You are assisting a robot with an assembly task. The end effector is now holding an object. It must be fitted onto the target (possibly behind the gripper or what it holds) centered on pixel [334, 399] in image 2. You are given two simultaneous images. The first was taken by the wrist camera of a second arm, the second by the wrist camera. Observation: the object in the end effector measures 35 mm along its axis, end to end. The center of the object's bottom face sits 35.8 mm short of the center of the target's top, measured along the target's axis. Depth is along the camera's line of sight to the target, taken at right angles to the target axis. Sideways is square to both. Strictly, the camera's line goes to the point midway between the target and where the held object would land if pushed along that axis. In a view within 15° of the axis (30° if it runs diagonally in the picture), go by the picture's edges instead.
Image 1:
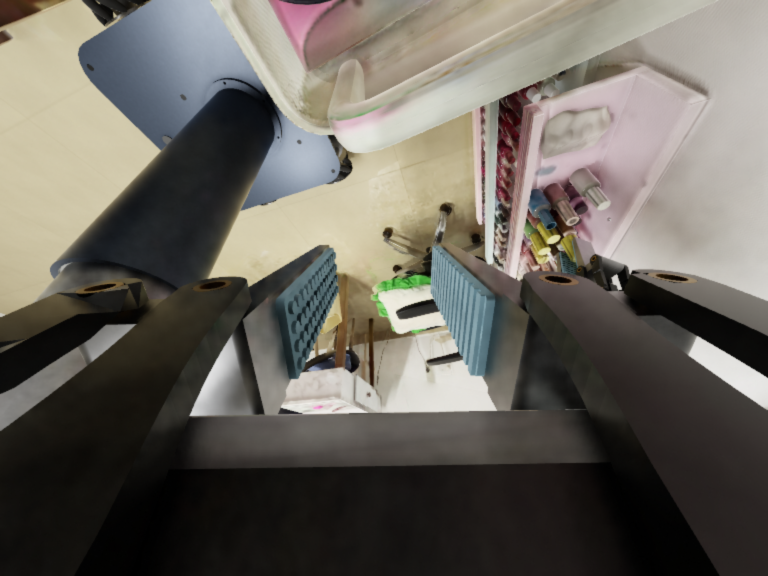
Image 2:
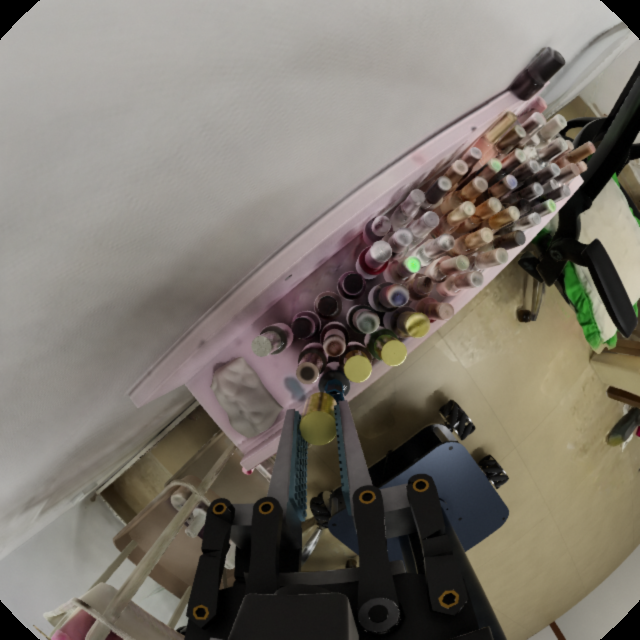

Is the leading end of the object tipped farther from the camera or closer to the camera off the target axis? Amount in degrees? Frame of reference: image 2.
Farther, 1 degree
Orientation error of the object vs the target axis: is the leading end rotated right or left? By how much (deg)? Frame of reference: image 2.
Left, 1 degree
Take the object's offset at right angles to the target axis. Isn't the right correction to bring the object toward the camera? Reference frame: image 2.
No
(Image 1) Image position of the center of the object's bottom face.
x=568, y=239
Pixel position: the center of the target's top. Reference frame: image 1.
x=550, y=226
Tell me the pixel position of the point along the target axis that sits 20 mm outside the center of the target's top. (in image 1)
x=556, y=234
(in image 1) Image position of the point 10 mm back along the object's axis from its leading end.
x=571, y=244
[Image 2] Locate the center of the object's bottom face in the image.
x=320, y=407
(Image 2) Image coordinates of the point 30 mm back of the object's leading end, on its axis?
x=318, y=425
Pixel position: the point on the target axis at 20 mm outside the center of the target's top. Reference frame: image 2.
x=333, y=407
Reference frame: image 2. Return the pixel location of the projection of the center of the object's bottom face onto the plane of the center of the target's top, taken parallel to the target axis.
x=323, y=391
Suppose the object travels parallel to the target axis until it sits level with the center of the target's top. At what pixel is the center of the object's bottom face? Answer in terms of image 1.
x=558, y=223
